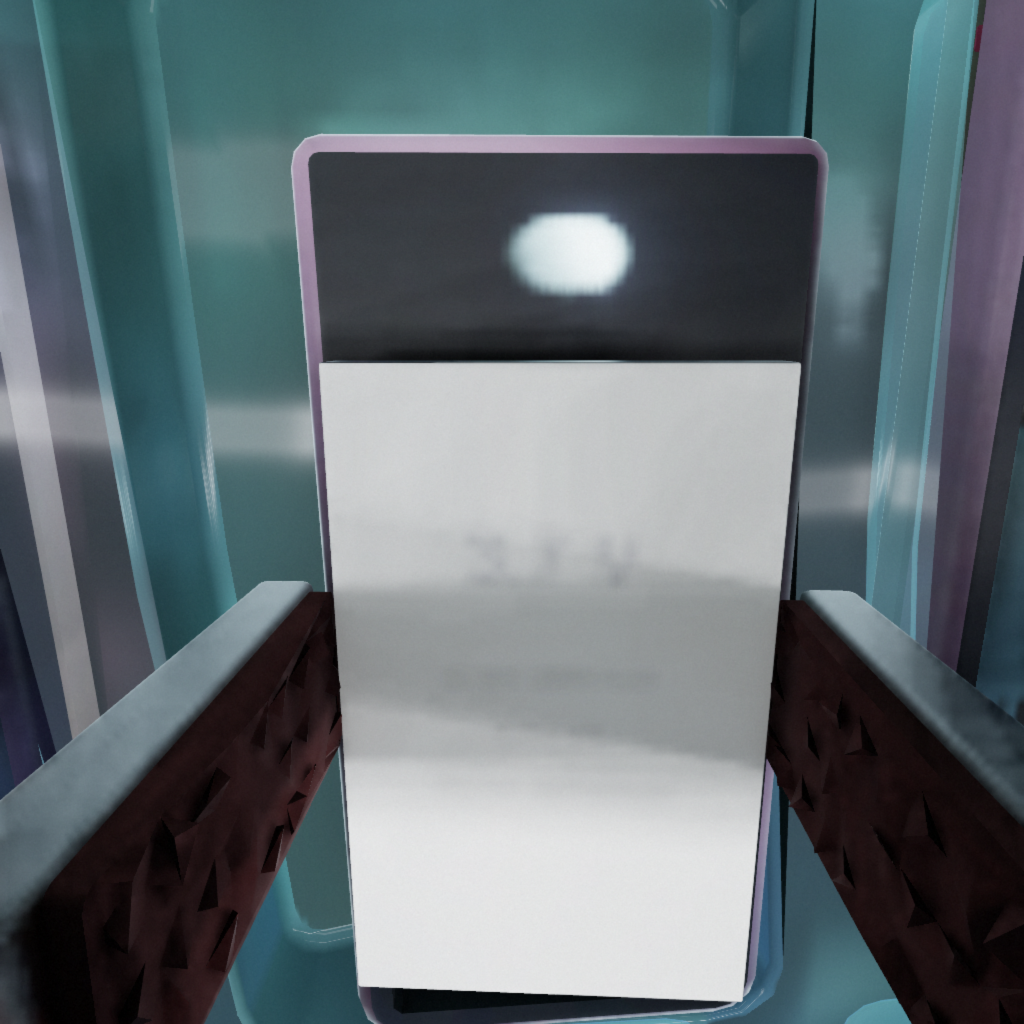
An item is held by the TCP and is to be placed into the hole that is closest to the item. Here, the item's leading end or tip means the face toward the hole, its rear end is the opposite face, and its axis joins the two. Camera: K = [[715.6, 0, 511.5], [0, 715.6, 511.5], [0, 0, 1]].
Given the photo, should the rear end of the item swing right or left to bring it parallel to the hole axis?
Right
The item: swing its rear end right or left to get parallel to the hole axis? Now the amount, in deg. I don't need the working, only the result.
6° right
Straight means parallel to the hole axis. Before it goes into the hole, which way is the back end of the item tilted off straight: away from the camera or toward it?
The back end is tilted 2° toward the camera.
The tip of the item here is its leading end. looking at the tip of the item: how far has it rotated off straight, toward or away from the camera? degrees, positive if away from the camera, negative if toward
+2°
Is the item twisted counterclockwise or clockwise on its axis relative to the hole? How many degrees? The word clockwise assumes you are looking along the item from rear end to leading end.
0°
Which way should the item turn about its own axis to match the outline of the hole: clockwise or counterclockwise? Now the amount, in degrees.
0°
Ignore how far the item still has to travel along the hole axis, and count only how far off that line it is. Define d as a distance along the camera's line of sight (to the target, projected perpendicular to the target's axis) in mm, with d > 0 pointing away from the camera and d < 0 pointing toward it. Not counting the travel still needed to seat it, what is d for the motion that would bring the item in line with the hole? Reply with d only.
13.8
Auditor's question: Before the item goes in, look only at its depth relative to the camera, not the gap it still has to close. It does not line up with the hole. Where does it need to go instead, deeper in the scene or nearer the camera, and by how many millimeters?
Deeper in the scene, 13.8 mm
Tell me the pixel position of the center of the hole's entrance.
(564, 768)
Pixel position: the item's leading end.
(551, 692)
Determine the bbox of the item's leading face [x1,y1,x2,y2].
[332, 360, 785, 966]
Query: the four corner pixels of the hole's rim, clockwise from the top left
(357, 483), (771, 474), (728, 993), (390, 1015)
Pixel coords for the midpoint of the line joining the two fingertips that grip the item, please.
(551, 671)
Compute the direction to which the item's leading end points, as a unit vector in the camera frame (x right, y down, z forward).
[0.05, -0.24, 0.97]
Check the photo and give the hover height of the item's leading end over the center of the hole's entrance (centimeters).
0.68
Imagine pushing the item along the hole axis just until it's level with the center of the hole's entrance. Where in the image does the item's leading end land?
(544, 662)
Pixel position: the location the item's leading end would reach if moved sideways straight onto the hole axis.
(573, 805)
